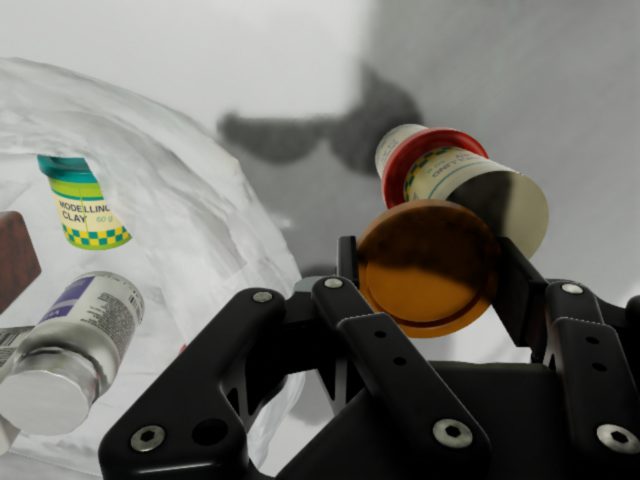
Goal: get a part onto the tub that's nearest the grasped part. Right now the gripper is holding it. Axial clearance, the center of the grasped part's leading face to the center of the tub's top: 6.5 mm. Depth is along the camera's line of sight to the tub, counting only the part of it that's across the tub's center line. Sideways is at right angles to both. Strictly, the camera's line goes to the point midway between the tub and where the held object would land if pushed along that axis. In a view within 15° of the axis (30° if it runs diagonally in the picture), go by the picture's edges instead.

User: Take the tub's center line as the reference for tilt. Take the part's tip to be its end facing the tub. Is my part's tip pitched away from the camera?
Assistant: Yes.
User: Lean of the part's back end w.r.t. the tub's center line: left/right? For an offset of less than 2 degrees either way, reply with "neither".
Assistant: left
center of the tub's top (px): [490, 228]
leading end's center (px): [423, 267]
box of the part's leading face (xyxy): [350, 199, 497, 327]
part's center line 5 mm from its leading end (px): [425, 274]
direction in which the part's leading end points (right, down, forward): [0.04, -0.41, 0.91]
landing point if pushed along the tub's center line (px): [418, 259]
